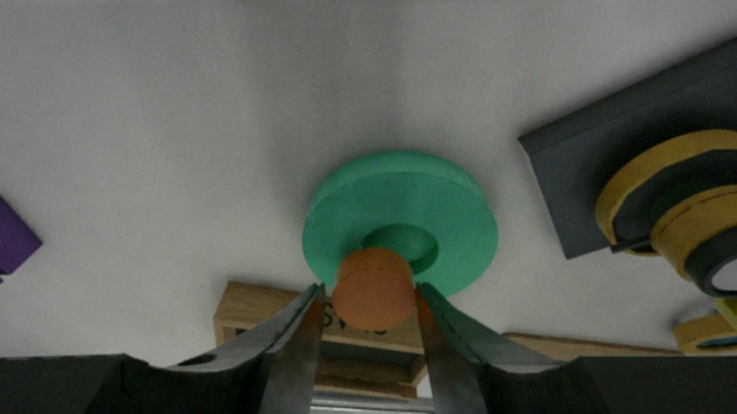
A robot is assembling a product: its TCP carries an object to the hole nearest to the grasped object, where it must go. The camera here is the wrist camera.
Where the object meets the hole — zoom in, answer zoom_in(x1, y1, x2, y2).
zoom_in(250, 160, 460, 370)
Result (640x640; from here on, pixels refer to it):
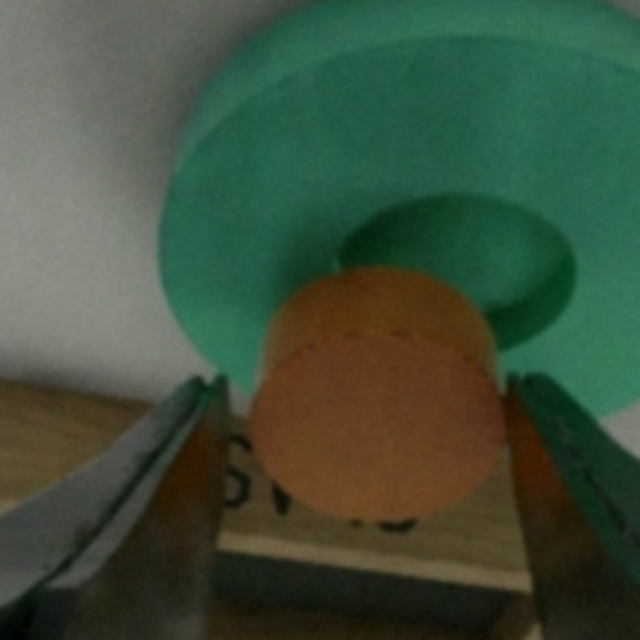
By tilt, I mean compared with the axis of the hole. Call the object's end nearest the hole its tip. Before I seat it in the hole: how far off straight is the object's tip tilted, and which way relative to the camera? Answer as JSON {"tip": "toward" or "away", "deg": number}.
{"tip": "away", "deg": 11.3}
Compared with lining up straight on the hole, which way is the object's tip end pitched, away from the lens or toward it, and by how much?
Away from the lens, 11.3°
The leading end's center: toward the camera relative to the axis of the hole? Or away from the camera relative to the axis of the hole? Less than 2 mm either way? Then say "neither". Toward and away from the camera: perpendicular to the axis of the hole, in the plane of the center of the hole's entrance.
Away
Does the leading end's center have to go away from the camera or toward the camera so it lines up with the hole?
Toward
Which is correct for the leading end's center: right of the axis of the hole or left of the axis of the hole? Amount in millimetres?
Left, 11.7 mm
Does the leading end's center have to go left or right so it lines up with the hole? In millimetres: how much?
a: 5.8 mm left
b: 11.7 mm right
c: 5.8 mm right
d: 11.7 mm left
b
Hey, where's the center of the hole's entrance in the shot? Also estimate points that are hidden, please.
x=453, y=282
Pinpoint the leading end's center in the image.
x=378, y=361
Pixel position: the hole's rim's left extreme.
x=331, y=284
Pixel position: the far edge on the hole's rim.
x=452, y=359
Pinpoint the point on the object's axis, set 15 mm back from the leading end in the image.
x=378, y=433
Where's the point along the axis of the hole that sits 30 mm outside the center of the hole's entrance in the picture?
x=464, y=454
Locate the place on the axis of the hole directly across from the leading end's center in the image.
x=455, y=324
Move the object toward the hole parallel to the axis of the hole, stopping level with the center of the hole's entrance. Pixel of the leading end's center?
x=378, y=319
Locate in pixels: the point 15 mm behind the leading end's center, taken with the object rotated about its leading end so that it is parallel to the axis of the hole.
x=377, y=447
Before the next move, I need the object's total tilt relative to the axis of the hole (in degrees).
11.3 deg
